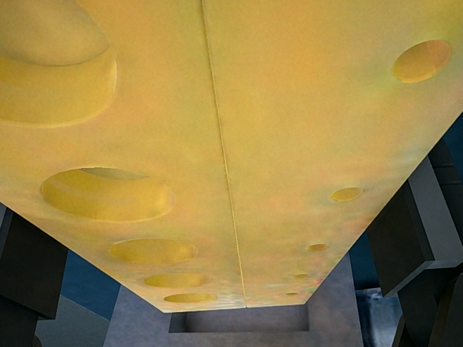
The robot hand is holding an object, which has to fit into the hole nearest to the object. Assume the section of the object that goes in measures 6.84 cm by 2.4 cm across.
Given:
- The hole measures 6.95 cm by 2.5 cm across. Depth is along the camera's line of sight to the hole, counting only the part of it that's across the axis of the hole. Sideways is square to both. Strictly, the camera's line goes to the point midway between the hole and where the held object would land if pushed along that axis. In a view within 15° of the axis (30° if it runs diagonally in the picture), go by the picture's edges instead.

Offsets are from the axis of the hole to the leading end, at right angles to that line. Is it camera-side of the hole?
No.

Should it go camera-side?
Yes.

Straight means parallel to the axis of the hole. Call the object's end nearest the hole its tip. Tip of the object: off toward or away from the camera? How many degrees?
Away, 19°

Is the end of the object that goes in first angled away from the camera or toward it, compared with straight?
away

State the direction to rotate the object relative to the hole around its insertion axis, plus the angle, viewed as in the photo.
clockwise, 5°

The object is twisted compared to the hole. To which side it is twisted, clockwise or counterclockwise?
Counterclockwise
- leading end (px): (232, 284)
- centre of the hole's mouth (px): (237, 307)
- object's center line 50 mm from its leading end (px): (226, 255)
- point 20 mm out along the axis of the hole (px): (228, 288)
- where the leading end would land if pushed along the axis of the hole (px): (236, 292)
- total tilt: 19 degrees
